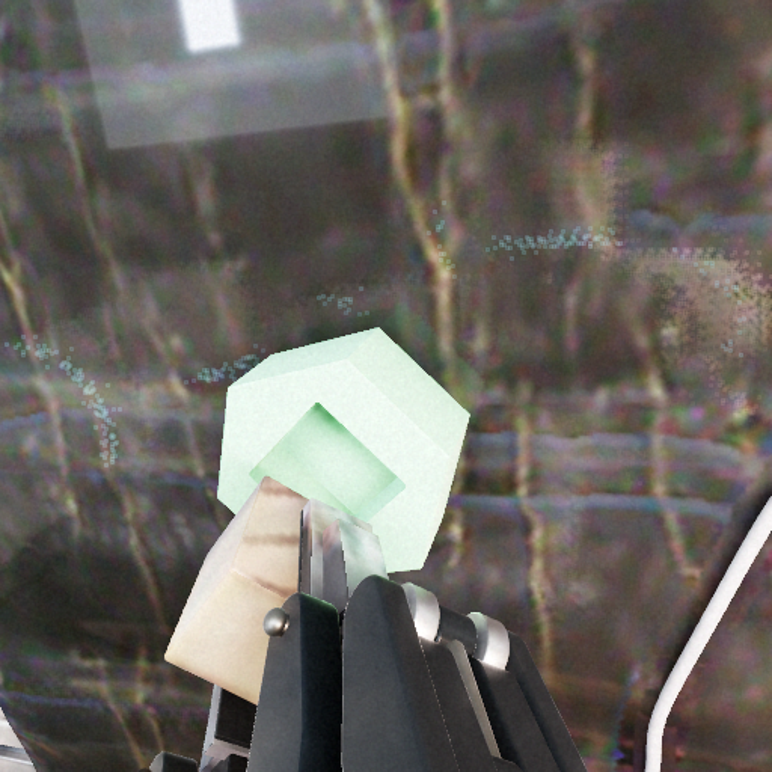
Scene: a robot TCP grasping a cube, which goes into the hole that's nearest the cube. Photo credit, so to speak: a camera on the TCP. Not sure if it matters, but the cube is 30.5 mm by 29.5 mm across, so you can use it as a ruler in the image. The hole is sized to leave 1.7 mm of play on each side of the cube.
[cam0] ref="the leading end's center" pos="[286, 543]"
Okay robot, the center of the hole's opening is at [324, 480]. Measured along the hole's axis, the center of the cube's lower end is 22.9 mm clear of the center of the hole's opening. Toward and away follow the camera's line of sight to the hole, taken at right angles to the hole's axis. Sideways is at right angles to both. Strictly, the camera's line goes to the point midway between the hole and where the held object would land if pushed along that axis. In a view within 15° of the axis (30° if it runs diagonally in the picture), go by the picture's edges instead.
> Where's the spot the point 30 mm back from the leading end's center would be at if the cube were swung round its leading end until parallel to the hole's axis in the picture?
[228, 623]
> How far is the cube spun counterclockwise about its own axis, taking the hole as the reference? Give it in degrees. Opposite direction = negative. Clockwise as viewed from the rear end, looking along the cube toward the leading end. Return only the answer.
6
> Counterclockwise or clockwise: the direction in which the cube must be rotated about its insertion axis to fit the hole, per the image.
clockwise
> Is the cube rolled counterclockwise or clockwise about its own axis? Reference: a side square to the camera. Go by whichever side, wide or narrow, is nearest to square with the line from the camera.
clockwise
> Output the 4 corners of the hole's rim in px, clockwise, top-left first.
[317, 400], [407, 486], [331, 552], [247, 474]
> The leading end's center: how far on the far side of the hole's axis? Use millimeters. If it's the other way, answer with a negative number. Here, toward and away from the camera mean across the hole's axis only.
5.6
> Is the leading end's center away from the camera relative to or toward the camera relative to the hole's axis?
away
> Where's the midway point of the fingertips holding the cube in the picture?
[296, 572]
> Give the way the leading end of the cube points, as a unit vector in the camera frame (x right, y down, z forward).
[0.05, -0.44, 0.90]
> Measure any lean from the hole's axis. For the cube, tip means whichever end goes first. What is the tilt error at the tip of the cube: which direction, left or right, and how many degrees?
Left, 14°
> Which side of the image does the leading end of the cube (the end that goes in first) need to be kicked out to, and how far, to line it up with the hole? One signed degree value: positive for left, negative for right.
-14°
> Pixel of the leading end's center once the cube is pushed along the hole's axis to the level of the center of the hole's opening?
[320, 497]
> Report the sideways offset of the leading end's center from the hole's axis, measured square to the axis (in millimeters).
5.9 mm
